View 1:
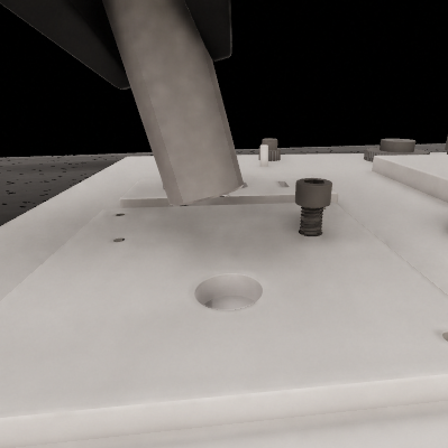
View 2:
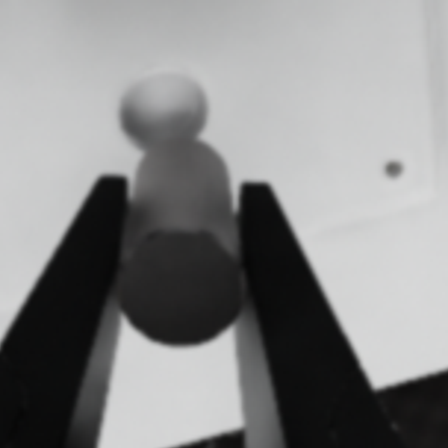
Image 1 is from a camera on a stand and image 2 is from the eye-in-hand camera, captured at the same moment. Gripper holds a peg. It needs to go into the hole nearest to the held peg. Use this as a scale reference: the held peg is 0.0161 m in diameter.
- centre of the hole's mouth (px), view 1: [229, 289]
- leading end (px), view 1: [207, 195]
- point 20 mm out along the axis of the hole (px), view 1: [225, 216]
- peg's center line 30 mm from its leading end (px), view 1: [161, 38]
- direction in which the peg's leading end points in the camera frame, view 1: [0.23, 0.93, 0.29]
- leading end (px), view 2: [182, 182]
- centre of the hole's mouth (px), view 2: [164, 111]
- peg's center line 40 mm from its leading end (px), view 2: [181, 263]
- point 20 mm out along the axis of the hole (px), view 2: [190, 144]
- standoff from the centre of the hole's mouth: 26.1 mm
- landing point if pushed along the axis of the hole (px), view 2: [148, 135]
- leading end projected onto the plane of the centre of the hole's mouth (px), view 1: [214, 299]
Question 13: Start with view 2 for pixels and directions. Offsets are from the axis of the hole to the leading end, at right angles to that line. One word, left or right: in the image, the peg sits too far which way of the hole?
left
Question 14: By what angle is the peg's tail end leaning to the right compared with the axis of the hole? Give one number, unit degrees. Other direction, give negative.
-14
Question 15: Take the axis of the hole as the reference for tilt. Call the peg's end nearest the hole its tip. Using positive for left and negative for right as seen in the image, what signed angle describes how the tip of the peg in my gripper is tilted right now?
-14°
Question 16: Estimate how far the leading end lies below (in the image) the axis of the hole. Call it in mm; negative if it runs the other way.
4.4
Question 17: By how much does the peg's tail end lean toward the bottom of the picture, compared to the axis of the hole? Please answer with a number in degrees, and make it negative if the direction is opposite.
-5
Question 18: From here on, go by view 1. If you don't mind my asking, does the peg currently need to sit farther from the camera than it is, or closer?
farther
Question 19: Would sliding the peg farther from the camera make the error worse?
No
